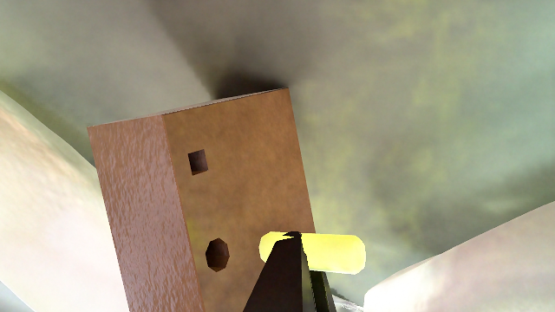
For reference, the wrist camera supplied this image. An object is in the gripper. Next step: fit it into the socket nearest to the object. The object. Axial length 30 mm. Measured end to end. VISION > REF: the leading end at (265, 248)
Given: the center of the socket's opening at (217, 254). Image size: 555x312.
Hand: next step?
Move the object 3 mm down in the image and 1 mm towards the camera. Then push it straight in.
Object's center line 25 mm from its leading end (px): (344, 253)
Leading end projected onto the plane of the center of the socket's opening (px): (220, 245)
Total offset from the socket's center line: 3 mm
